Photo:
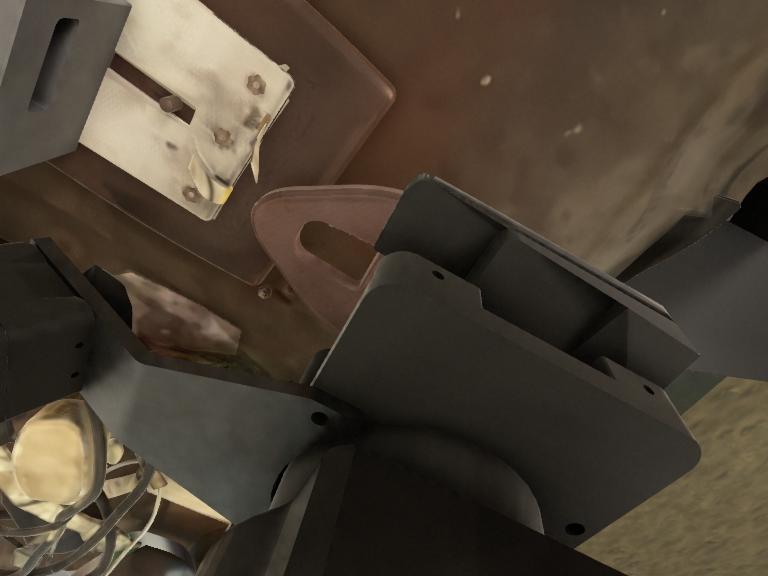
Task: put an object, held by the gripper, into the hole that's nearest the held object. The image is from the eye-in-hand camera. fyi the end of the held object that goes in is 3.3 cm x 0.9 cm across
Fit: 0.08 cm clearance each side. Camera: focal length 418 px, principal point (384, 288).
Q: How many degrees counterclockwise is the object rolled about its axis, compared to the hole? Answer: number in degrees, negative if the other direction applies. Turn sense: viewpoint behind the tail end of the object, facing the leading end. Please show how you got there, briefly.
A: Across its leading end, its midline runs from (250, 217) to (259, 194)
Matched to the hole, that would run from (250, 217) to (259, 194)
So it's rolled about 0°
=> 0
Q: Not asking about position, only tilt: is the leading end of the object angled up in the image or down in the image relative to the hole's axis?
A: down
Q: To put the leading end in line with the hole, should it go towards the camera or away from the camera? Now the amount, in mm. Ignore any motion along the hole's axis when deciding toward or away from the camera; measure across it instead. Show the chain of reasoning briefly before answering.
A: Leading end at (254, 206), hole at (52, 67)
Gap along the axis ≈ 75.6 mm
Pushed straight in, it lands at (58, 72)
Its miss has a component of 7.9 px away from the camera
Scale that way ≈ 1.77 px/mm
Offset = 7.9 / 1.77 = 4.5 mm
=> towards, 4.5 mm
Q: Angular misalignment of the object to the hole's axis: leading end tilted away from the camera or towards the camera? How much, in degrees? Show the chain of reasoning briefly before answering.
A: If it were straight, the object would be seen about 88° from end-on
It's seen about 80° from end-on
Its tail end leans 88 - 80 = 8° towards the camera, so its leading end points away from the camera
=> away, 8°
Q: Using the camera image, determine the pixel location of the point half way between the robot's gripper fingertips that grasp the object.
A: (429, 295)
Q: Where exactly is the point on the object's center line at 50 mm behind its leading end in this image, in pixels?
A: (366, 265)
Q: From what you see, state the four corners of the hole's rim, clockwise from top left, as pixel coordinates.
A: (58, 17), (80, 19), (48, 109), (25, 113)
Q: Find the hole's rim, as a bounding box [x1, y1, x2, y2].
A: [25, 17, 80, 113]
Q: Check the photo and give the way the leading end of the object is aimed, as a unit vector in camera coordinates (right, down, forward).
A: [-0.87, -0.46, -0.17]
